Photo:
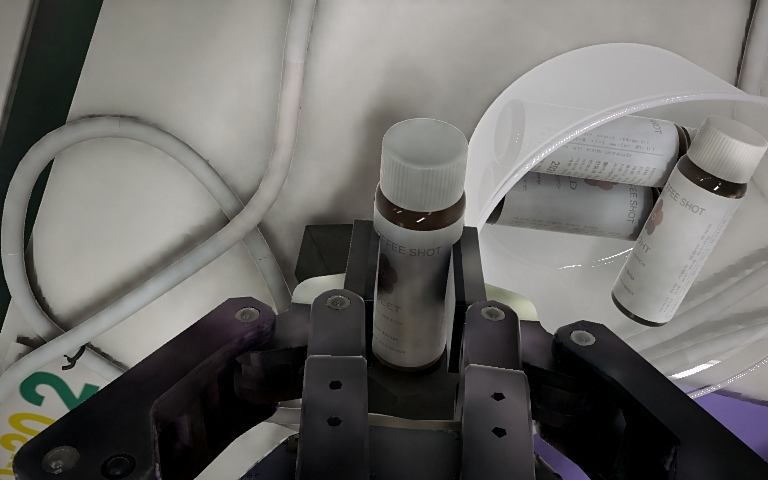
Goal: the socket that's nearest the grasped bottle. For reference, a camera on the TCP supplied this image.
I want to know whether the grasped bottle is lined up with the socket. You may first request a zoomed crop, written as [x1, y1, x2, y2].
[190, 30, 610, 450]
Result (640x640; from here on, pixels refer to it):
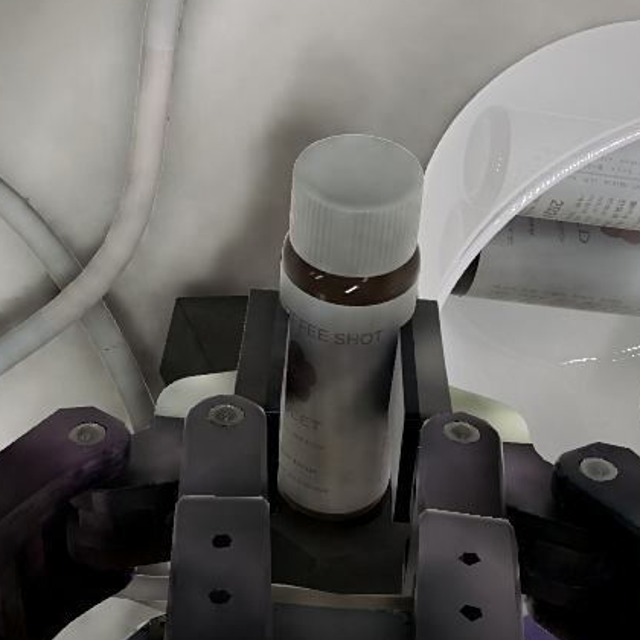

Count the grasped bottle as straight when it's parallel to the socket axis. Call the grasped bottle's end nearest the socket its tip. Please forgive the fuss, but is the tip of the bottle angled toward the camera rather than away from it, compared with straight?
No

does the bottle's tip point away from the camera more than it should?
yes

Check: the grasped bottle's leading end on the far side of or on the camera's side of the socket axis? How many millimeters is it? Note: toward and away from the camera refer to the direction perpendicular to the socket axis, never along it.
Camera's side, 4.3 mm

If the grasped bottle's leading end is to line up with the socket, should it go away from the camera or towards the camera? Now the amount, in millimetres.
Away, 4.3 mm

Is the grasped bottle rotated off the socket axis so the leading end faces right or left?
Right

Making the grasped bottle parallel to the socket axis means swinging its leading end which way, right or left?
Left
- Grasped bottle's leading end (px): (330, 477)
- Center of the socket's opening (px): (327, 478)
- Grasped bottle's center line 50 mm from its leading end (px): (347, 298)
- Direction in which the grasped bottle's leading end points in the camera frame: [-0.04, 0.73, 0.69]
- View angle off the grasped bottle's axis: 39 deg
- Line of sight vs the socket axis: 50 deg
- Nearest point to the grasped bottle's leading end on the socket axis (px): (332, 464)
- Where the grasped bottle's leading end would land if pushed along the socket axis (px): (325, 491)
